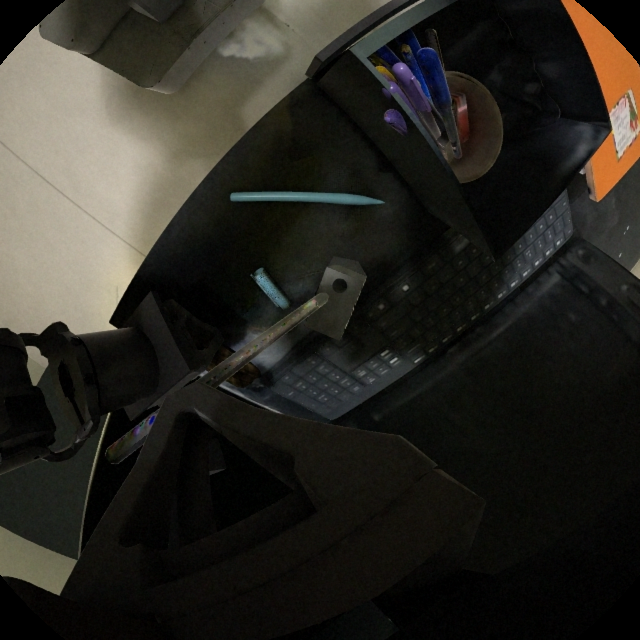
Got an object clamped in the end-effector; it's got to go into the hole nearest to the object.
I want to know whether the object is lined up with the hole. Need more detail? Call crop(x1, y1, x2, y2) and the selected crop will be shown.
crop(270, 260, 370, 360)
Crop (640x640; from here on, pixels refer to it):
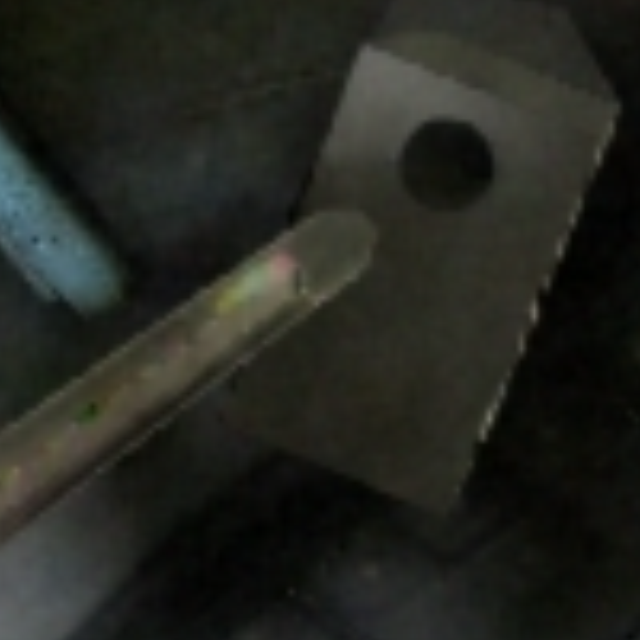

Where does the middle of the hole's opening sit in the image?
(446, 165)

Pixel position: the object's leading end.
(353, 232)

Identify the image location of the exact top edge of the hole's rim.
(446, 117)

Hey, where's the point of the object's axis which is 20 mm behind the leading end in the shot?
(230, 321)

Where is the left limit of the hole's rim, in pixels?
(398, 163)

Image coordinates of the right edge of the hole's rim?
(494, 166)

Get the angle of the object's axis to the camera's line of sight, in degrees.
38.4

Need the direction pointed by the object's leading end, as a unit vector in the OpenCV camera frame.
[0.52, -0.43, 0.74]

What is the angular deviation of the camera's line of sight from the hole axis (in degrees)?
9.4

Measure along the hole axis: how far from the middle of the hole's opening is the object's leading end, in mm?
Hard to tell from nearly end-on: probably 28 to 49 mm. A look from the side would settle it.

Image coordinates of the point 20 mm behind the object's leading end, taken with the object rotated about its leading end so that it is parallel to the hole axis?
(307, 266)

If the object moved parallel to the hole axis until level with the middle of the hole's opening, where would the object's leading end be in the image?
(412, 188)

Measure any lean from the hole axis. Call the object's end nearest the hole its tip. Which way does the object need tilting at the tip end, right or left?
Left

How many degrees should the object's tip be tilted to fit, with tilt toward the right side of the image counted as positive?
-20.1°

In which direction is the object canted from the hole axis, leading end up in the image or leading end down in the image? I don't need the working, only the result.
up

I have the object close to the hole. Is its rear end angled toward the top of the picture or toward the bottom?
Bottom

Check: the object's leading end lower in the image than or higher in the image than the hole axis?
lower

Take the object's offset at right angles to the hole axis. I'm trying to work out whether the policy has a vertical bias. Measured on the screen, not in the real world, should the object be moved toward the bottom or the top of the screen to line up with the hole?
Top
